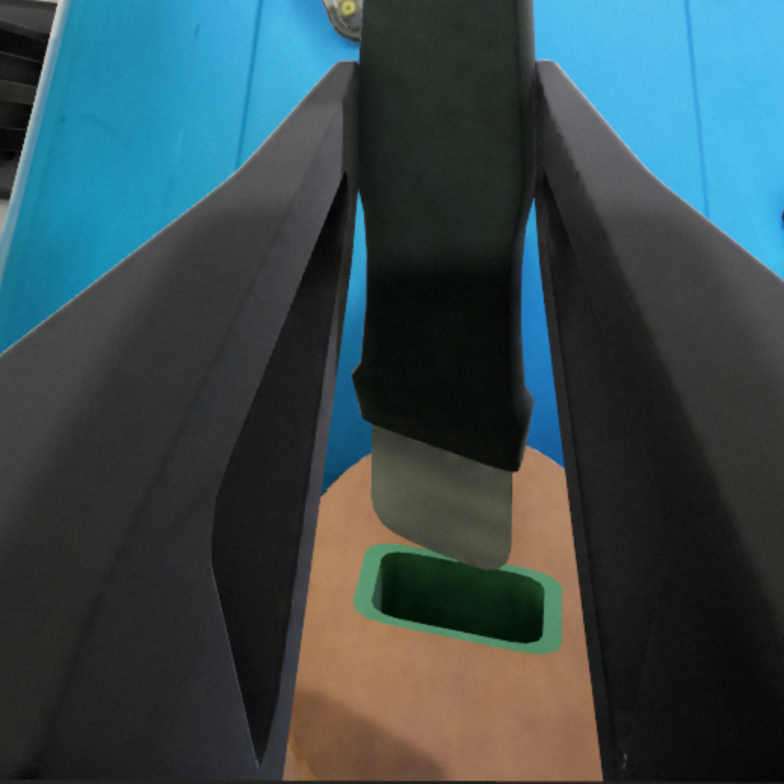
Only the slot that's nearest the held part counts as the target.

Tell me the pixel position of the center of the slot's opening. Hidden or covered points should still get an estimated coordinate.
(458, 595)
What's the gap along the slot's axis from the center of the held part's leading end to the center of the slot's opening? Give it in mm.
21.3 mm
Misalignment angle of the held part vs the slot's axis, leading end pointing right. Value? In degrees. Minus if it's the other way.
-0.5
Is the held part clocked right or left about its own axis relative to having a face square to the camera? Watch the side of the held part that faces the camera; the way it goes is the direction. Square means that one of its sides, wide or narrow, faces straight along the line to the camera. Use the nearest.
left
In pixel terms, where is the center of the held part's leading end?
(438, 551)
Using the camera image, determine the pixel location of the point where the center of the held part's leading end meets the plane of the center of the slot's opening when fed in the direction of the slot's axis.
(437, 677)
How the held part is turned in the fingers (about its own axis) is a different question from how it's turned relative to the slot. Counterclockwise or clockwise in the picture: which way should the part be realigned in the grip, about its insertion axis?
counterclockwise
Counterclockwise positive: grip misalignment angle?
-22.2°
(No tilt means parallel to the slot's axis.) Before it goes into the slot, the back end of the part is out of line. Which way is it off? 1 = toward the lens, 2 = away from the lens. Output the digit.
2
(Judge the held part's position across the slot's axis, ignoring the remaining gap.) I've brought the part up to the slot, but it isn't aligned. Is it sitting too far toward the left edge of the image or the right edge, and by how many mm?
The left edge, 3.2 mm
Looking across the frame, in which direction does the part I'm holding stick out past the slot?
To the left.
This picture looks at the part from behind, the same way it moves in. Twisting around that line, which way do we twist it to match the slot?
Counterclockwise.
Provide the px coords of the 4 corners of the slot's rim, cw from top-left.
(383, 547), (545, 578), (542, 648), (368, 612)
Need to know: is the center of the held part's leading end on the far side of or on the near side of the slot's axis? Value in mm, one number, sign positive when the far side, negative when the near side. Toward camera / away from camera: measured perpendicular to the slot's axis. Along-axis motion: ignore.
-10.6
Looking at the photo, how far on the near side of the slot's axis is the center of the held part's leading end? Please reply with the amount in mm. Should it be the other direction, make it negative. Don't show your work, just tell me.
+10.6
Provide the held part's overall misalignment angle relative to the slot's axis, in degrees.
8.3°
